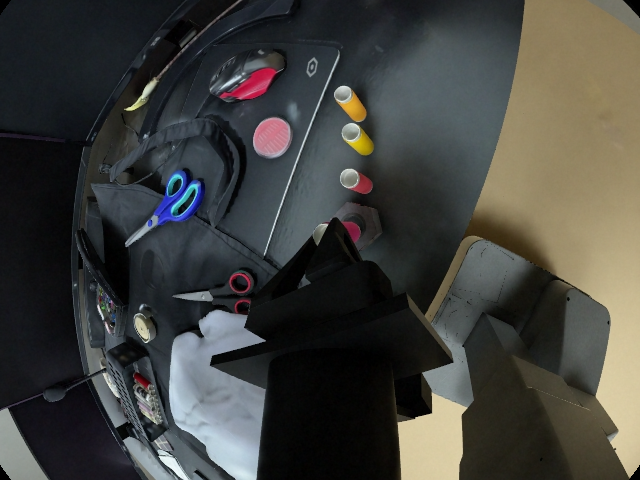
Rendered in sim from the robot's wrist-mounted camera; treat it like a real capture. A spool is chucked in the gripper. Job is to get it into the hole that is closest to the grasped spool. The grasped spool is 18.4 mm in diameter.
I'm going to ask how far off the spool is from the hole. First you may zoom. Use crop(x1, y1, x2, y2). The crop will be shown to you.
crop(310, 180, 410, 280)
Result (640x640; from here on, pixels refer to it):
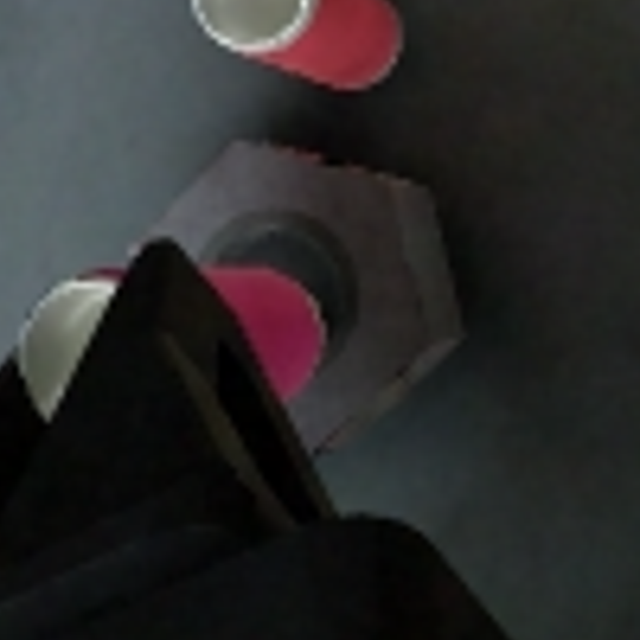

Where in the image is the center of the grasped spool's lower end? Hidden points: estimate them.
(264, 335)

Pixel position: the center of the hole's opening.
(273, 296)

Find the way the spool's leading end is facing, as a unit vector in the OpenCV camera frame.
[0.42, -0.07, 0.90]

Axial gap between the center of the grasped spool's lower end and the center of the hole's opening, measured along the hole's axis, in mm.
Hard to tell at this size: roughly 14 to 40 mm. A closer look would settle it.

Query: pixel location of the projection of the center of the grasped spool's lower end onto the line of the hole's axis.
(222, 300)

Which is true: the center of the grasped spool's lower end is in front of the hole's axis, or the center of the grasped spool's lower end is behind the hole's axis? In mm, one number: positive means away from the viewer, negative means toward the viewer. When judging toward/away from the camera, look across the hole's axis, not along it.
-5.3

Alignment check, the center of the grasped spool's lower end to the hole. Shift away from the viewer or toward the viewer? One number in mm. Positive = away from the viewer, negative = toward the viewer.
5.3

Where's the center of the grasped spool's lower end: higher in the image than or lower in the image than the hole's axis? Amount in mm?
5.3 mm lower

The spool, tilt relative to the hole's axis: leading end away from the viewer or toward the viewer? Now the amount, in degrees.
Unclear from this view: probably between 36° toward and 7° away. A closer look or another angle would help.
